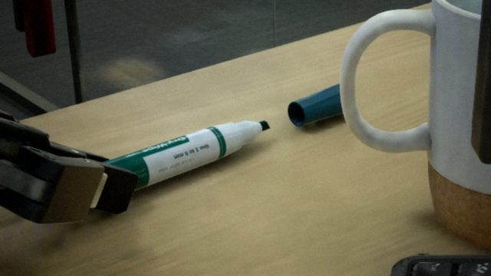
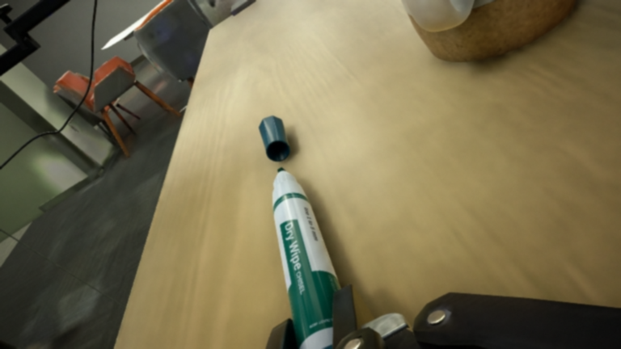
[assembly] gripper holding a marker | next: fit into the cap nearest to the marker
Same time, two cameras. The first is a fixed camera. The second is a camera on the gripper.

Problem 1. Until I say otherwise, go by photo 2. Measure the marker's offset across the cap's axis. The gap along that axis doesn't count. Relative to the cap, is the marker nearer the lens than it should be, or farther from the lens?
Farther
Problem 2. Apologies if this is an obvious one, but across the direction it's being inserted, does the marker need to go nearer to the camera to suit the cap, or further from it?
nearer
